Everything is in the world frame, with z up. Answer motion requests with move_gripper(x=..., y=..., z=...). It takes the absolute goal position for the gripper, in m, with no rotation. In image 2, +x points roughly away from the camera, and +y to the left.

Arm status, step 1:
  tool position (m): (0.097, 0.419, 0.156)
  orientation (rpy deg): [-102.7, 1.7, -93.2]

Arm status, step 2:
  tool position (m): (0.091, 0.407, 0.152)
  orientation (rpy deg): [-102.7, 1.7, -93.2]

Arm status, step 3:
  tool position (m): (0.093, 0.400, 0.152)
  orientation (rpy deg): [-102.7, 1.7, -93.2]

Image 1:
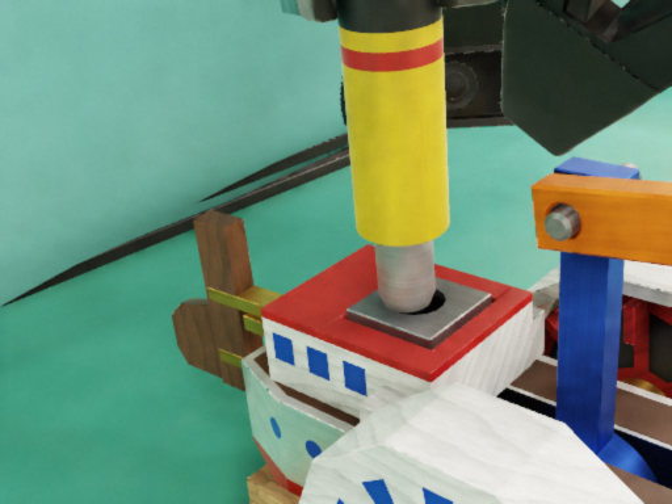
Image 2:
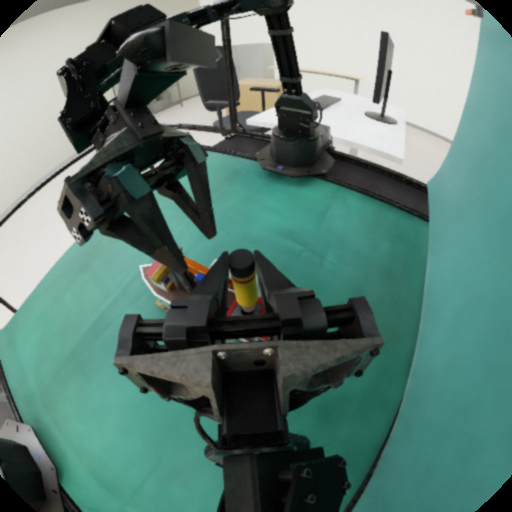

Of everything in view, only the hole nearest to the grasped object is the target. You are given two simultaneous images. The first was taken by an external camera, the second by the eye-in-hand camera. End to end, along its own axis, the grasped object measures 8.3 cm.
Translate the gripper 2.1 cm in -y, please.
move_gripper(x=0.093, y=0.379, z=0.152)
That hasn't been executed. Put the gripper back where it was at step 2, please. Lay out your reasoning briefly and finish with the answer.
Now at (0.093, 0.400, 0.152)
Move by (-0.002, 0.007, 0.000)
x: 0.093 - 0.002 = 0.091
y: 0.400 + 0.007 = 0.407
z: 0.152 + 0.000 = 0.152
=> move_gripper(x=0.091, y=0.407, z=0.152)
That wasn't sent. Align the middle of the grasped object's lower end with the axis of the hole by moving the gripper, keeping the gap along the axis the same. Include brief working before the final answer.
Now at (0.093, 0.400, 0.152)
Move by (-0.002, 0.002, 0.000)
x: 0.093 - 0.002 = 0.091
y: 0.400 + 0.002 = 0.402
z: 0.152 + 0.000 = 0.152
=> move_gripper(x=0.091, y=0.402, z=0.152)
